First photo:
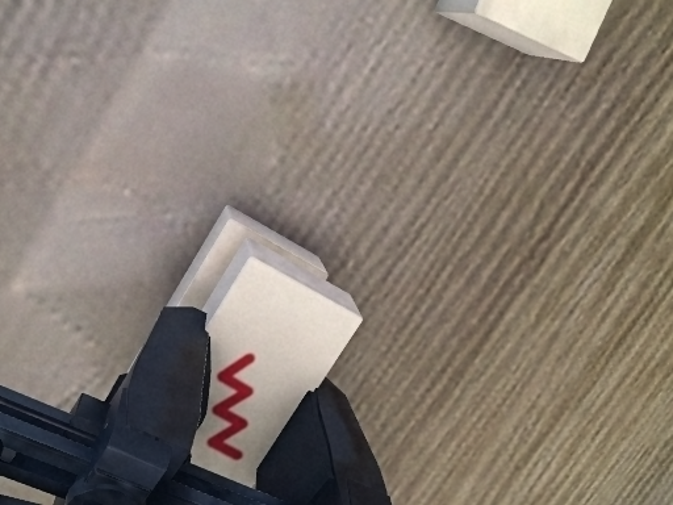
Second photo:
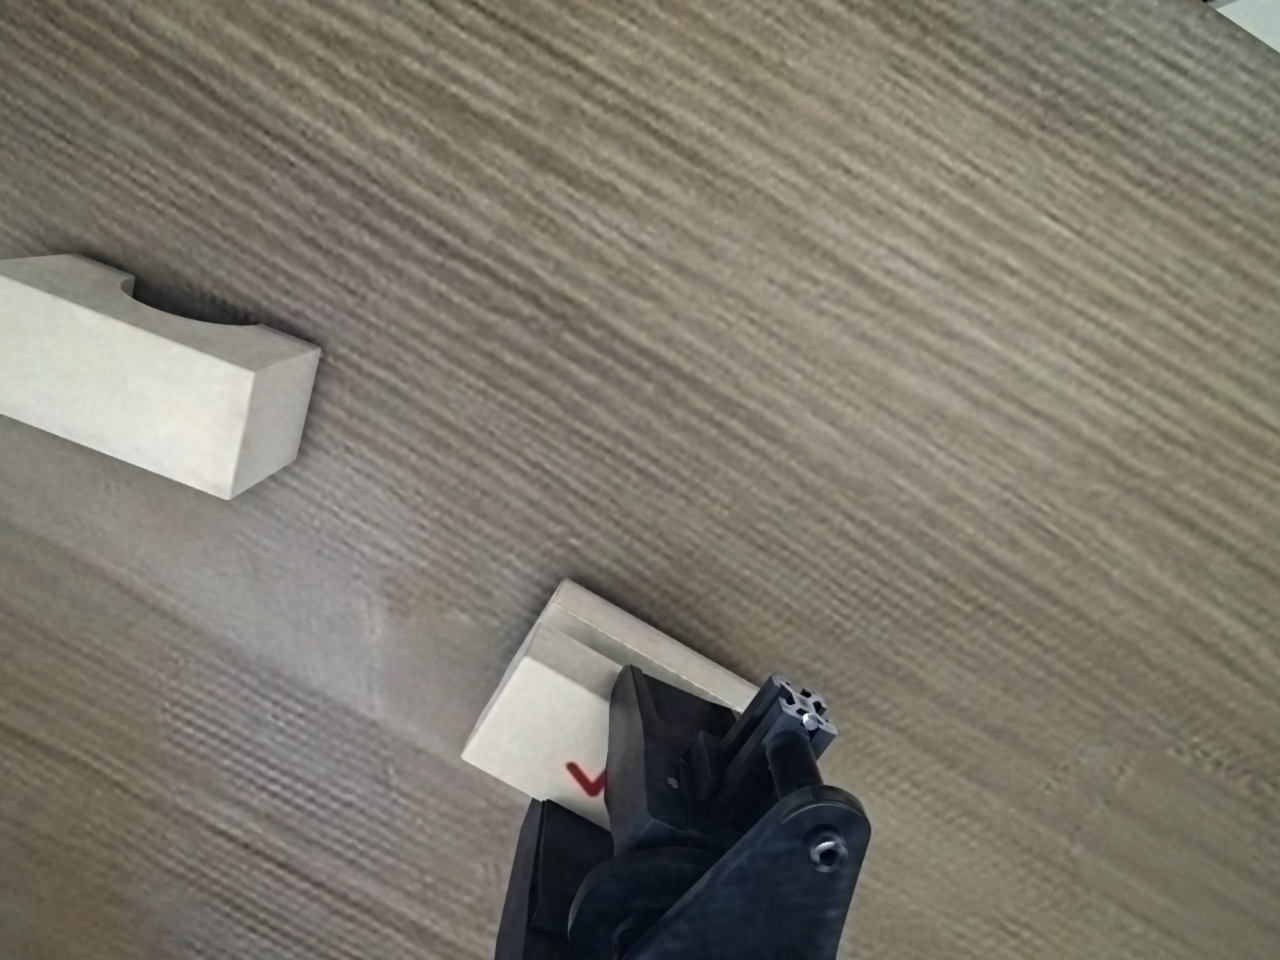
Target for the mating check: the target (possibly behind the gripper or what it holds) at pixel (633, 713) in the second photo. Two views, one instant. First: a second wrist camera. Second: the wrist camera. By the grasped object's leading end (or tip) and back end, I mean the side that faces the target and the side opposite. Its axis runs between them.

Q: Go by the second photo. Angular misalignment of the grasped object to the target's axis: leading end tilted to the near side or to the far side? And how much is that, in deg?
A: near side, 1°

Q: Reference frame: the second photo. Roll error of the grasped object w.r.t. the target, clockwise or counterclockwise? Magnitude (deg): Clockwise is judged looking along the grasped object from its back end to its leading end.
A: 0°

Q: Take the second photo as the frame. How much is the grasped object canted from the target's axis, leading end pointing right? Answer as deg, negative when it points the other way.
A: -1

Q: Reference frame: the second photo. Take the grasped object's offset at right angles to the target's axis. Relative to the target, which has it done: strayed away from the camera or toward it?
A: toward

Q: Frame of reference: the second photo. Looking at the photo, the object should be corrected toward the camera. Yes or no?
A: No
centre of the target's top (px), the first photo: (220, 346)
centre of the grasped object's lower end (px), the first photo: (235, 368)
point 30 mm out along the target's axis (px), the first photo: (227, 401)
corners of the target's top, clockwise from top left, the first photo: (229, 216), (333, 273), (213, 464), (108, 419)
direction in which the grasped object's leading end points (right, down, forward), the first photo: [-0.17, -0.30, 0.94]
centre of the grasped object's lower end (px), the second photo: (628, 735)
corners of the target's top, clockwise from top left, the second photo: (550, 599), (780, 731), (711, 820), (491, 696)
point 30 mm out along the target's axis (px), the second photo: (614, 798)
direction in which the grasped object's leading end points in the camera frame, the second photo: [0.11, -0.33, 0.94]
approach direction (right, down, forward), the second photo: [0.12, -0.31, 0.94]
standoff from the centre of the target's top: 12.7 mm
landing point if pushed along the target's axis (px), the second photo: (635, 703)
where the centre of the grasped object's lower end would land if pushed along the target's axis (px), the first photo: (231, 347)

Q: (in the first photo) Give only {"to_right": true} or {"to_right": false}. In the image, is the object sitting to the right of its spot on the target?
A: {"to_right": true}

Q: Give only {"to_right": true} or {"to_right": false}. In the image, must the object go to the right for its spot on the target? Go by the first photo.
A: {"to_right": false}

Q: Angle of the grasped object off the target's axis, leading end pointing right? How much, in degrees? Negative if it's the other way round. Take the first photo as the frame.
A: 1
